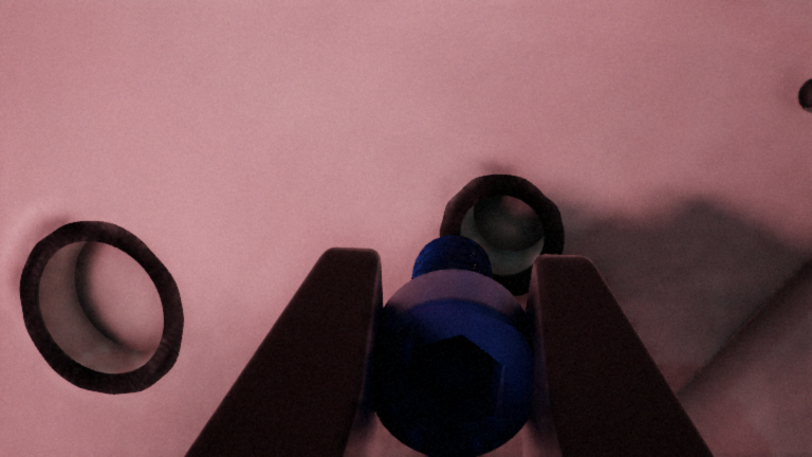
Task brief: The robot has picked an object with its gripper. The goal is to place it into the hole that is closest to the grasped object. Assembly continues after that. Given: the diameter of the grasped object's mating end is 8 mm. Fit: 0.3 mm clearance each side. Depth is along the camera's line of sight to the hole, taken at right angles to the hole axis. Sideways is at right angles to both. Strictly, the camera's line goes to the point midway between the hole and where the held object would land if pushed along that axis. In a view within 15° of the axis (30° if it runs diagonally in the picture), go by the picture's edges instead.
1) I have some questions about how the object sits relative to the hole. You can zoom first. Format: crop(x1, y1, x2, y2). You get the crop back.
crop(240, 70, 570, 400)
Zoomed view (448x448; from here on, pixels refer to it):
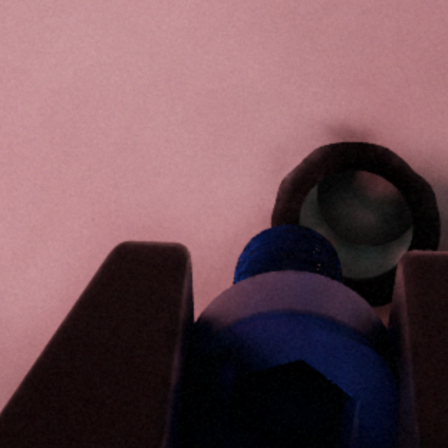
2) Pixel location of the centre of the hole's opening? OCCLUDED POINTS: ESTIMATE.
(354, 226)
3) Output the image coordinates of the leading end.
(288, 273)
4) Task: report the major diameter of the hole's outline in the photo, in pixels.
115 px
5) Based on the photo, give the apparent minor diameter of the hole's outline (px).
109 px
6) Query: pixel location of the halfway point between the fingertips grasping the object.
(272, 300)
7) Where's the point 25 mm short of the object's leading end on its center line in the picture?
(288, 403)
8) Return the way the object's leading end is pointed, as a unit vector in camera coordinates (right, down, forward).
[0.05, -0.24, 0.97]
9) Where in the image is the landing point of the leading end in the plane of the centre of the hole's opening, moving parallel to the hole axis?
(294, 262)
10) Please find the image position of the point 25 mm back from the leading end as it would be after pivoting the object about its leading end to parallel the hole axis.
(212, 404)
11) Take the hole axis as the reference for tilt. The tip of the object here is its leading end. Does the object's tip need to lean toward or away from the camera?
It needs to lean toward the camera.
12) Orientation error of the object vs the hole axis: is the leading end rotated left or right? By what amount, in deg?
left, 9°
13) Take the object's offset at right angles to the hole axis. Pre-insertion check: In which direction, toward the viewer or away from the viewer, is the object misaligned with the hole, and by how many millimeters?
Away from the viewer, 4.9 mm
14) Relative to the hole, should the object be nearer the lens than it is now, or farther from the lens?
Nearer
